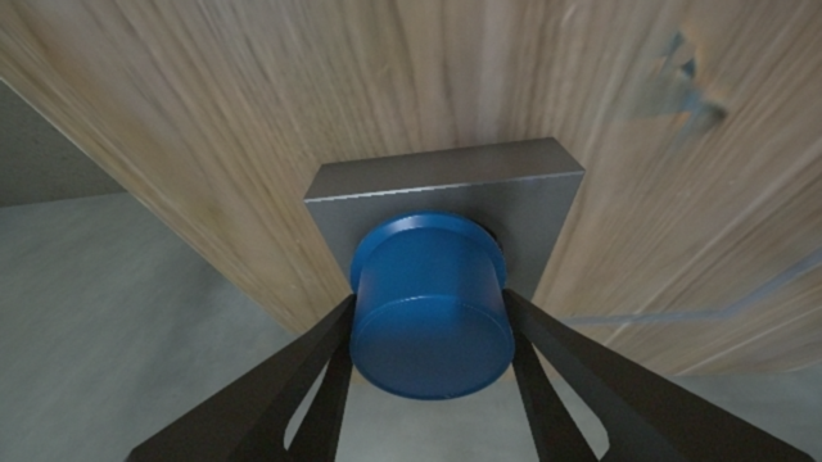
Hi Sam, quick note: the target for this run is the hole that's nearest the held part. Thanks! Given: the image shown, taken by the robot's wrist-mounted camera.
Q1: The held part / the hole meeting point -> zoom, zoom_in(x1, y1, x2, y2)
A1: zoom_in(280, 100, 620, 440)
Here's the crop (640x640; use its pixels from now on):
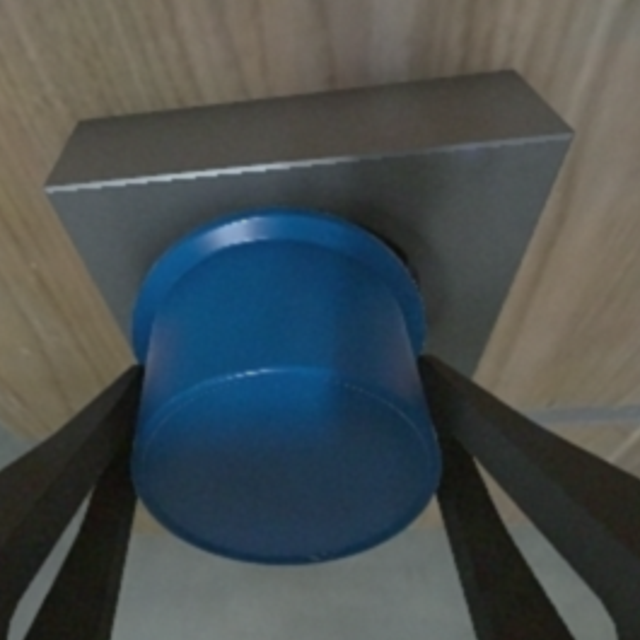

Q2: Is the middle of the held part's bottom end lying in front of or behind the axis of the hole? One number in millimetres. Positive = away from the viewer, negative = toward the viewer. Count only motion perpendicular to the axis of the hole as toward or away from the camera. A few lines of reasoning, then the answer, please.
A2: Leading end at (276, 335), hole at (288, 312)
Gap along the axis ≈ 13.7 mm
Pushed straight in, it lands at (274, 298)
Its miss has a component of 14.5 px toward the viewer
Scale that way ≈ 1.97 px/mm
Offset = 14.5 / 1.97 = 7.4 mm
=> -7.4

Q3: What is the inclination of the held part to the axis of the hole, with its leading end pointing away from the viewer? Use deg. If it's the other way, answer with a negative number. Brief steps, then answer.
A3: If it were straight, the held part would be seen about 55° from end-on
It's seen about 40° from end-on
Its tail end leans 55 - 40 = 15° toward the viewer, so its leading end points away from the viewer
=> 15

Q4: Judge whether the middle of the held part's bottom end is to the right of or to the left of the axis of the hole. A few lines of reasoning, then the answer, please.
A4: Leading end at (276, 335), hole at (288, 312)
Gap along the axis ≈ 13.7 mm
Pushed straight in, it lands at (274, 298)
Its miss has a component of 12.7 px to the left
Scale that way ≈ 3.17 px/mm
Offset = 12.7 / 3.17 = 4.0 mm
=> Left

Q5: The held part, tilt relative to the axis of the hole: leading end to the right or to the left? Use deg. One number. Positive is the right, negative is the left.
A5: -1
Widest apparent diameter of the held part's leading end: 285 px
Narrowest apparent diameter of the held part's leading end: 225 px
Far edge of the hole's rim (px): (290, 378)
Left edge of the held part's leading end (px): (137, 342)
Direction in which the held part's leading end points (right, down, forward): [0.02, -0.48, 0.88]
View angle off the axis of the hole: 53°
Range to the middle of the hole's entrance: 15.0 cm
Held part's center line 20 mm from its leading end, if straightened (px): (279, 400)
